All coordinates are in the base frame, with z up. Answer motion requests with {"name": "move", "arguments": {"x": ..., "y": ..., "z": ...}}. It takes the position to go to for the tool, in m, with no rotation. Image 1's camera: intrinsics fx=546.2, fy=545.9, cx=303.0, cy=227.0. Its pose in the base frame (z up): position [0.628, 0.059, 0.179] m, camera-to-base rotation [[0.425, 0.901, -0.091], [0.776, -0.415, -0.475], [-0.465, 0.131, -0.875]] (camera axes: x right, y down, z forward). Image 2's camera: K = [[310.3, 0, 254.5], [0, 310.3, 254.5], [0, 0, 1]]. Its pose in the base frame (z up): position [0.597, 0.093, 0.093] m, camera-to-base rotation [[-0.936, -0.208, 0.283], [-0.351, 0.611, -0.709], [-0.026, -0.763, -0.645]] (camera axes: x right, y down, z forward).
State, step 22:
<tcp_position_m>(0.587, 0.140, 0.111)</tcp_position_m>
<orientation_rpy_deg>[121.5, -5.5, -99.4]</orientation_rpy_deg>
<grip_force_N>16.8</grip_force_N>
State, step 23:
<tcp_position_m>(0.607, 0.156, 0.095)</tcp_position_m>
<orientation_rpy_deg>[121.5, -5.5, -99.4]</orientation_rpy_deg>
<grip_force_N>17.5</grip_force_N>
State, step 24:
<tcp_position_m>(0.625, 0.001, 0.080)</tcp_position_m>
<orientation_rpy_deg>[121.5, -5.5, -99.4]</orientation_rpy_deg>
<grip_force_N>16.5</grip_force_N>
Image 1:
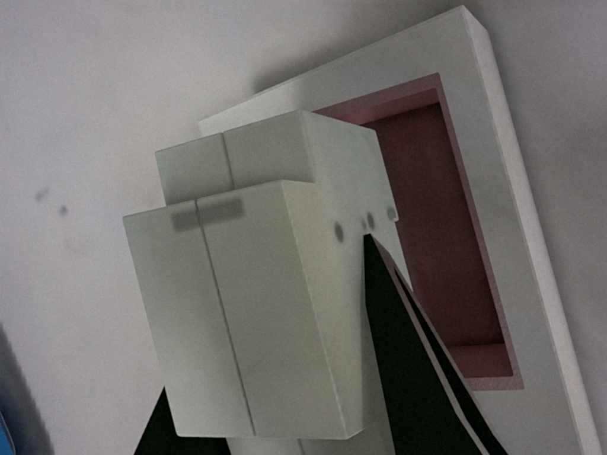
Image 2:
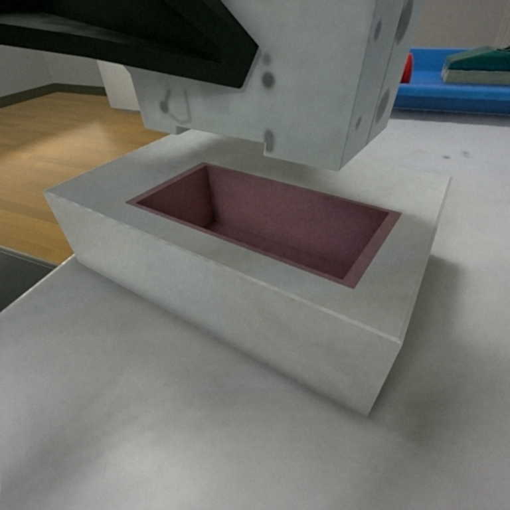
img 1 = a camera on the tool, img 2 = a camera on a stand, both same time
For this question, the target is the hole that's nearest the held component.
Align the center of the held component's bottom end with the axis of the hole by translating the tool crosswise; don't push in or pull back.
{"name": "move", "arguments": {"x": 0.623, "y": 0.010, "z": 0.080}}

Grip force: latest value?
16.5 N

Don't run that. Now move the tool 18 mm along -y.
{"name": "move", "arguments": {"x": 0.625, "y": -0.017, "z": 0.080}}
